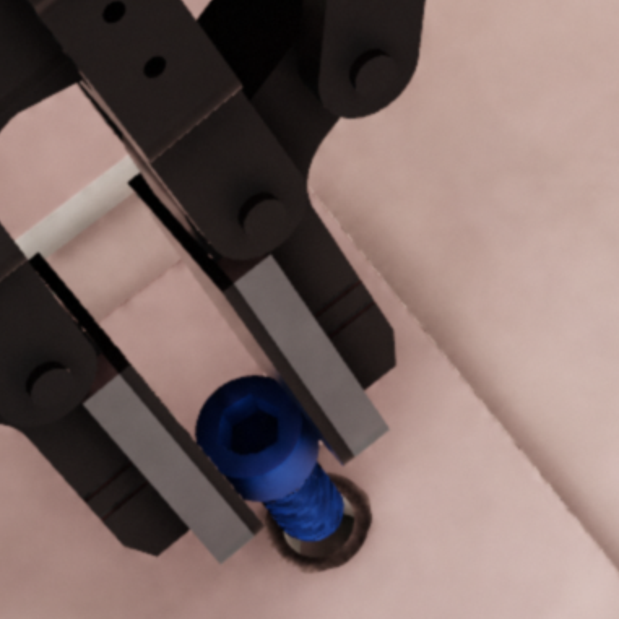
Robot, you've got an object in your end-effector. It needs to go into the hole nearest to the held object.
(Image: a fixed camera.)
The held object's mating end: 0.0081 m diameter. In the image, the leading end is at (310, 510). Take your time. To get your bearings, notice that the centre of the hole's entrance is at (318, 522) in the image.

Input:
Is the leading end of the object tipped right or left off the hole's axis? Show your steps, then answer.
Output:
Leading end at (310, 510)
20 mm back along its center line: (266, 451)
If it were straight, that would be at (272, 454)
The difference has a component of 6.2 px left
At about 8.55 px/mm, that's 6.2 / 8.55 = 0.7 mm
Its rear end leans asin(0.7 / 20) = 2° that way, so its leading end points right
=> right
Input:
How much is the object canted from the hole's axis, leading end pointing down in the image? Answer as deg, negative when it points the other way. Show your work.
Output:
Leading end at (310, 510)
20 mm back along its center line: (266, 451)
If it were straight, that would be at (272, 454)
The difference has a component of 3.6 px up in the image
At about 8.22 px/mm, that's 3.6 / 8.22 = 0.4 mm
Its rear end leans asin(0.4 / 20) = 1° that way, so its leading end points down in the image
=> +1
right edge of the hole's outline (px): (354, 519)
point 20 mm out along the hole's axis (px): (280, 466)
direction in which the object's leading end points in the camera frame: [0.26, 0.32, 0.91]
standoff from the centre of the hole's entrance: 3.5 mm
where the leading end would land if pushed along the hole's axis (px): (317, 519)
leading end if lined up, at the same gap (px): (312, 512)
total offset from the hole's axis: 0.3 mm
